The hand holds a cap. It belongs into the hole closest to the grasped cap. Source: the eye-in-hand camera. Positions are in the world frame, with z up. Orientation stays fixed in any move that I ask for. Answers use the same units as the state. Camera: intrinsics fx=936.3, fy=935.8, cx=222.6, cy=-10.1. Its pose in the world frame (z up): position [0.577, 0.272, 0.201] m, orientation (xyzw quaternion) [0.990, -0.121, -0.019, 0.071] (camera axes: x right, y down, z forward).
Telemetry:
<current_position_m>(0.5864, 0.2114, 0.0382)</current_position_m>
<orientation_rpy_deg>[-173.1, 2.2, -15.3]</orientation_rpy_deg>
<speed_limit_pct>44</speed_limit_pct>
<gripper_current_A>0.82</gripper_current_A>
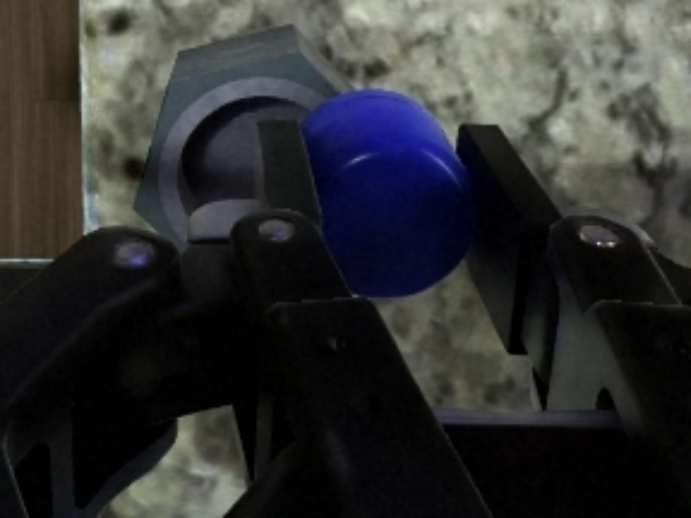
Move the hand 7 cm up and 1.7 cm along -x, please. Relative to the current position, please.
(-0.0170, 0.0000, 0.0700)

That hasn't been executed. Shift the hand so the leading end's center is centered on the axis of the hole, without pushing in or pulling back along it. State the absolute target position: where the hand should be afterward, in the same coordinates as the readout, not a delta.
(0.5668, 0.2123, 0.0382)
